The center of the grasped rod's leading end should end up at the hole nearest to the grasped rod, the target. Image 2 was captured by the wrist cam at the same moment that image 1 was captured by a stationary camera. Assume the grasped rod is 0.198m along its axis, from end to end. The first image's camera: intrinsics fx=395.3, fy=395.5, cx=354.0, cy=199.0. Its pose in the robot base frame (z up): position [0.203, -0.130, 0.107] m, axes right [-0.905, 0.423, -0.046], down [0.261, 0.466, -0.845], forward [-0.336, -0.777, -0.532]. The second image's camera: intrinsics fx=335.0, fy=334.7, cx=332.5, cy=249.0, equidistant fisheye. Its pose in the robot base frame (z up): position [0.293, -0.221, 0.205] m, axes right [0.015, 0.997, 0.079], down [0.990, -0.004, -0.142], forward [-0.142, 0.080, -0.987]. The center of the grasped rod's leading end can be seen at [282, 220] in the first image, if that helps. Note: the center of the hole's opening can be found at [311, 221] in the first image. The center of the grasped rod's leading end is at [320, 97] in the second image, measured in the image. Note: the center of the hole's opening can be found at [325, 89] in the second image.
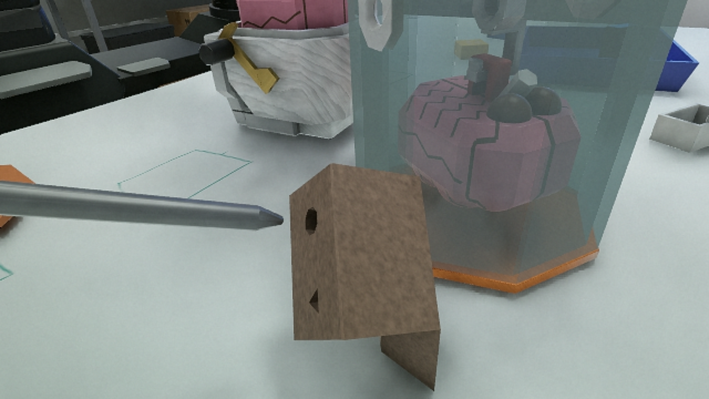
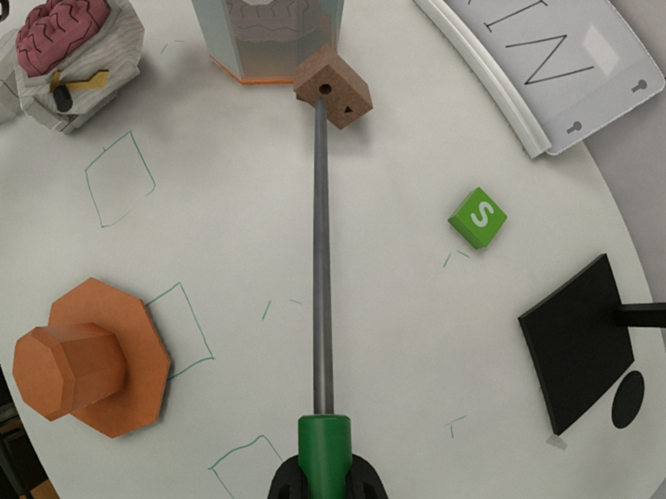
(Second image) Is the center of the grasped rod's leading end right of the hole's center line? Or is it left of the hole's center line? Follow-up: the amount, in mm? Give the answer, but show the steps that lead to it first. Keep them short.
Leading end at [320, 97], hole at [325, 89]
Gap along the axis ≈ 6.4 mm
Pushed straight in, it lands at [320, 91]
Its miss has a component of 5.0 px left
Scale that way ≈ 1.8 px/mm
Offset = 5.0 / 1.8 = 2.8 mm
Answer: Left, 2.8 mm
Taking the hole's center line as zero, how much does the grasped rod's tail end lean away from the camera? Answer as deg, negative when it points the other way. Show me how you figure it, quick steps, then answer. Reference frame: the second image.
Leading end at [320, 97]
50 mm back along its center line: [320, 158]
If it were straight, that would be at [323, 159]
The difference has a component of 0.6 px towards the camera
At about 1.63 px/mm, that's 0.6 / 1.63 = 0.4 mm
Its tail end leans asin(0.4 / 50) = 0° that way
Answer: 0
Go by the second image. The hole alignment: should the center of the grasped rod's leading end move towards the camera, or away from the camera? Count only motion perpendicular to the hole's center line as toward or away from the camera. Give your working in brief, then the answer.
The second image: leading end at [320, 97], hole at [325, 89]
The first image: leading end at [282, 220], hole at [311, 221]
Let g be the gap along the axis, d the offset away from the second image's camera, and s the offset to the right in the second image
s ≈ -2.8 mm
In the second image it looks 4.7 mm out along the axis: 0.52 g + 0.85 d + 0.01 s = 4.7
In the first image it looks 7.2 mm out along the axis: 0.91 g + 0.17 d - 0.39 s = 7.2
Solving: g = 6.4 mm, d = 1.6 mm
Answer: Towards
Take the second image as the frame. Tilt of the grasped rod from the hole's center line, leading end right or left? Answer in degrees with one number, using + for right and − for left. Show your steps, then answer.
Leading end at [320, 97]
50 mm back along its center line: [320, 158]
If it were straight, that would be at [323, 159]
The difference has a component of 2.1 px left
At about 2.27 px/mm, that's 2.1 / 2.27 = 0.9 mm
Its tail end leans asin(0.9 / 50) = 1° that way, so its leading end points right
Answer: +1
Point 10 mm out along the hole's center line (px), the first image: [273, 218]
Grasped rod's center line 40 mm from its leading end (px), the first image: [97, 205]
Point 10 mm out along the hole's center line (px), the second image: [326, 98]
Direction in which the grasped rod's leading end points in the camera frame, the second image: [-0.03, -0.85, 0.52]
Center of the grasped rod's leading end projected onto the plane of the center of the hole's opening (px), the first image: [305, 221]
